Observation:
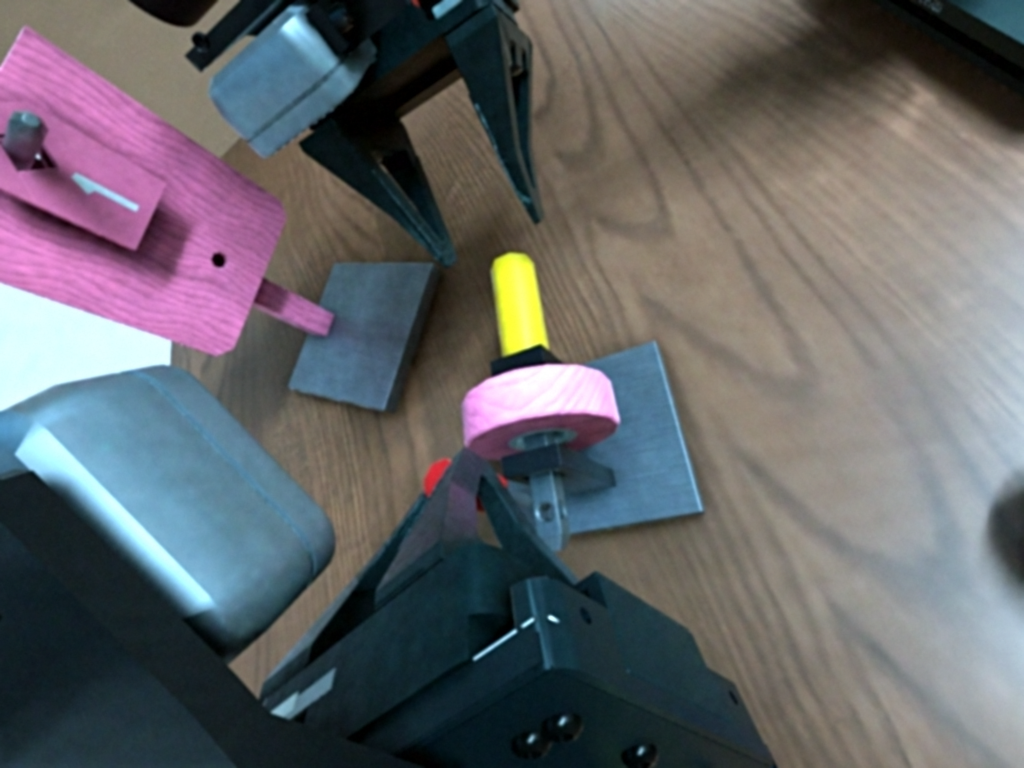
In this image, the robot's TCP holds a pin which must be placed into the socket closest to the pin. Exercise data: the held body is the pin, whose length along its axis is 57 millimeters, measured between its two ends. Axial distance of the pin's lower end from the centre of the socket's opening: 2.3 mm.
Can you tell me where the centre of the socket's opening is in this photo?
(545, 511)
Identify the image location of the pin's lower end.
(531, 502)
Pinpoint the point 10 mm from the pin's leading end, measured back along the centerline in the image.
(518, 499)
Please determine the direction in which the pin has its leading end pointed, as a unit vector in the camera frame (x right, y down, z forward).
[0.59, 0.32, 0.74]
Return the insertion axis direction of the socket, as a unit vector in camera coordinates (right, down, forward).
[0.47, 0.29, 0.83]
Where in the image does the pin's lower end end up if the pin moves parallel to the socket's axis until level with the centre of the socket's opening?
(534, 502)
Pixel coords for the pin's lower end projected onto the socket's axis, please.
(543, 511)
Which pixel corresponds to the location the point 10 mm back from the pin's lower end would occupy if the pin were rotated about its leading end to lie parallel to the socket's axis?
(521, 500)
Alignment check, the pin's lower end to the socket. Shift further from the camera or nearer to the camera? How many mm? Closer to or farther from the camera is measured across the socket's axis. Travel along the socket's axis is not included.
5.9 mm nearer
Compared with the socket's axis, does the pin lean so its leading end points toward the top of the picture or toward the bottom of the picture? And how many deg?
1 deg down
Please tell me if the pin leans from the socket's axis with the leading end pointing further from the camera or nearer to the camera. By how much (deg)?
8 deg nearer
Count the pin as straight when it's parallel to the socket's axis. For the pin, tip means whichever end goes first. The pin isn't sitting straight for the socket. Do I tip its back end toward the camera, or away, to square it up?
Toward
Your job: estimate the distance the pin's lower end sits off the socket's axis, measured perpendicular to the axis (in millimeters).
6.6
